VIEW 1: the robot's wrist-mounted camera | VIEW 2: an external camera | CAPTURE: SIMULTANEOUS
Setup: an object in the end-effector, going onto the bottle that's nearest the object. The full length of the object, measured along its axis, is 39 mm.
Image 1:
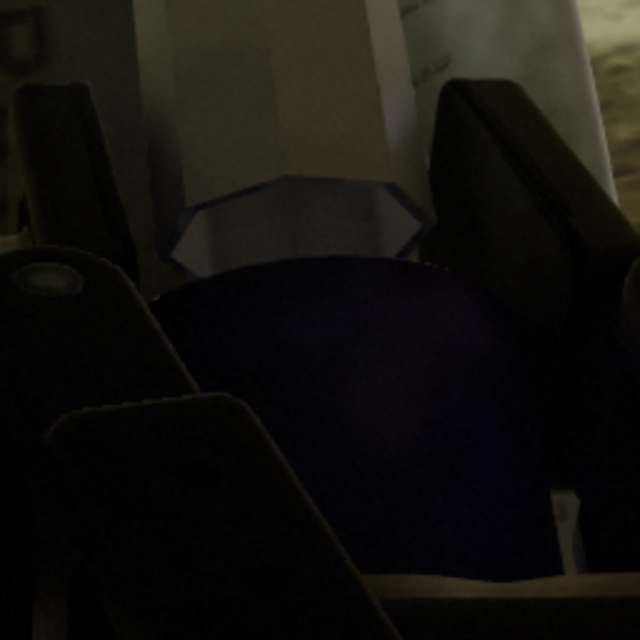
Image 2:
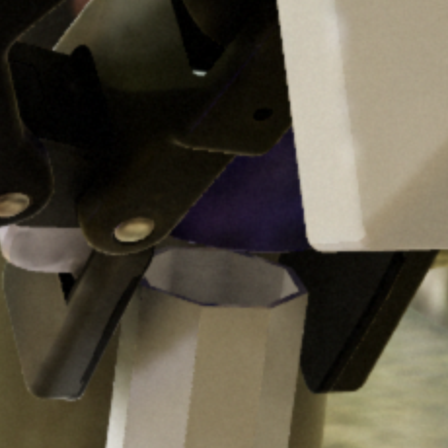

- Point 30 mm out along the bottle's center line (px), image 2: [246, 57]
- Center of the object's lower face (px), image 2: [222, 197]
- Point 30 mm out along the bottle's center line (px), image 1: [338, 579]

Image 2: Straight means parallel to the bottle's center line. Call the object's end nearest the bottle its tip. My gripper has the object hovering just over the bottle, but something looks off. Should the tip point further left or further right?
Further right.

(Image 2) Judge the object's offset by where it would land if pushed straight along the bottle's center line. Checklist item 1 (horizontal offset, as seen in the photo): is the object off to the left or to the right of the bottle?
Left
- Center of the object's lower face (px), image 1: [302, 358]

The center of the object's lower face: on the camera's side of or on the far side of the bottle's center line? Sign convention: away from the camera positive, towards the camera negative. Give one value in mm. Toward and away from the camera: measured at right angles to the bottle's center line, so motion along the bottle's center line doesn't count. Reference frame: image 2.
2
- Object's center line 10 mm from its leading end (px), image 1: [317, 467]
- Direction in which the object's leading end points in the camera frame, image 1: [0.00, -0.84, 0.54]
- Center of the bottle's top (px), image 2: [218, 276]
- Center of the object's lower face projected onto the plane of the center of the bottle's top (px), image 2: [213, 271]

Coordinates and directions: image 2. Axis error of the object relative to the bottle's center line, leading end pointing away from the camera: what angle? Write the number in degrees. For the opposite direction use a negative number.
4
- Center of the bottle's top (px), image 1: [293, 240]
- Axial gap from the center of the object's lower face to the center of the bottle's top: 10 mm
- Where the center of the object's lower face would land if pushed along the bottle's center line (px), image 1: [288, 251]
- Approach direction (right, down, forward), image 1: [-0.02, -0.88, 0.47]

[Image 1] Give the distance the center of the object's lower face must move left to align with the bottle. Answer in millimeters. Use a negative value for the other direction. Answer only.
-1
